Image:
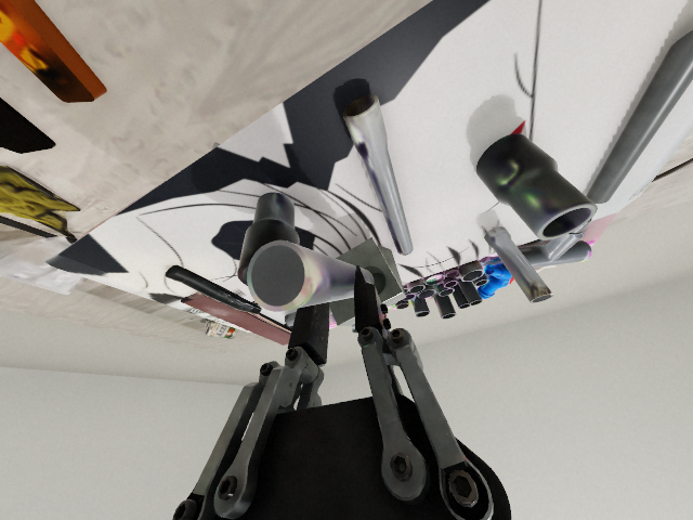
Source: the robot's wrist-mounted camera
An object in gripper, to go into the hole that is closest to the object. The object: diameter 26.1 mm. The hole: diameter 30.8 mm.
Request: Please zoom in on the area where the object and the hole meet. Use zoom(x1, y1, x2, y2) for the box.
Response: zoom(290, 200, 400, 310)
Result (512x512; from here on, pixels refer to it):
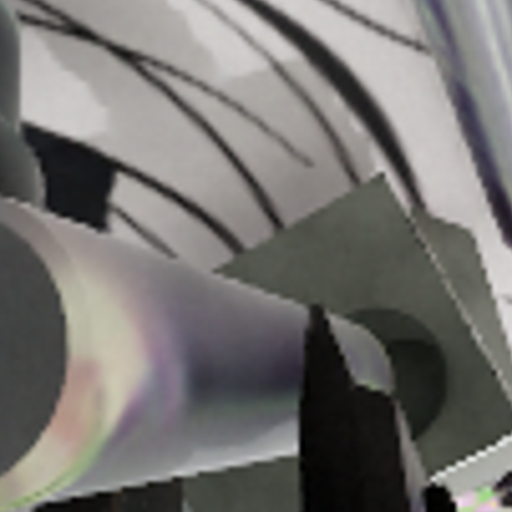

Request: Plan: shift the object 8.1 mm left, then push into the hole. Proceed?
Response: Not yet. That move goes the wrong way. Swing the object's rear end 2° left and 9° up in the image, pivoting on its leading end. Shift the object 8.1 mm right. Then slide it straight in.
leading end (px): [330, 381]
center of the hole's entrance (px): [374, 378]
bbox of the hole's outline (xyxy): [303, 307, 447, 452]
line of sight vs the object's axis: 12°
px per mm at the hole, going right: 4.7
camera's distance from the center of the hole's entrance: 22.0 cm
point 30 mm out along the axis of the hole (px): [337, 351]
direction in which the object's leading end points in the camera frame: [0.27, 0.11, 0.96]

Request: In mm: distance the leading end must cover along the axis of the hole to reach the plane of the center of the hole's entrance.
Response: Unclear from this far: about 0 to 12 mm. A closer look would help.
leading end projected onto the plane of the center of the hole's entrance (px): [336, 385]
